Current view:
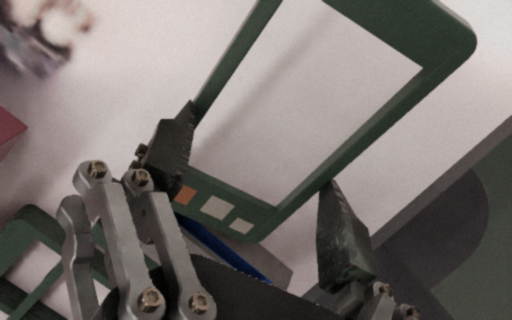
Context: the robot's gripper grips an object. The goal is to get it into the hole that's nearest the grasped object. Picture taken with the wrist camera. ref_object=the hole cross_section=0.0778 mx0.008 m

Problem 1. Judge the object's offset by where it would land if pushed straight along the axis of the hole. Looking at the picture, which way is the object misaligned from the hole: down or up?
Up

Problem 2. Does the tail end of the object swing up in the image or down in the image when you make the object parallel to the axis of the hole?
down

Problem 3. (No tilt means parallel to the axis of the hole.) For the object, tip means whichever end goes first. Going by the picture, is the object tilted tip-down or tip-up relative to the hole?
tip-down

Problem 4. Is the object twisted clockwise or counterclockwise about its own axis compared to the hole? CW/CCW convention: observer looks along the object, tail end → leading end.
counterclockwise

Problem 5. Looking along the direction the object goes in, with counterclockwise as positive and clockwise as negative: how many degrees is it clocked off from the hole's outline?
11.2°

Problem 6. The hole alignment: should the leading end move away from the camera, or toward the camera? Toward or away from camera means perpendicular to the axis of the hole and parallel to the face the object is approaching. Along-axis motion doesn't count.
away

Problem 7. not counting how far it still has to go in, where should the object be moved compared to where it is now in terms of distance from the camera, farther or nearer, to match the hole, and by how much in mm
farther, 6 mm

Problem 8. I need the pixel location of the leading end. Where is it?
(198,218)

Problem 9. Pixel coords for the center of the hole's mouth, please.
(216,245)

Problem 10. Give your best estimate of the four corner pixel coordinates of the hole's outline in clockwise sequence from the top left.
(169,200), (265,277), (261,289), (162,210)

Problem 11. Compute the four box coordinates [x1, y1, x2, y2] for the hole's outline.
[162, 200, 265, 289]

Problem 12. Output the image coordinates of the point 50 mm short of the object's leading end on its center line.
(241,169)

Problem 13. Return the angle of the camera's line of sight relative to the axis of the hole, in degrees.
35.5 degrees

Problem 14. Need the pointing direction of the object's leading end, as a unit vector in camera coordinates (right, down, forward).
[-0.51, 0.57, 0.64]

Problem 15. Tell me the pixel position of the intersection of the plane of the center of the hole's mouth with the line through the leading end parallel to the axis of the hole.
(194,220)
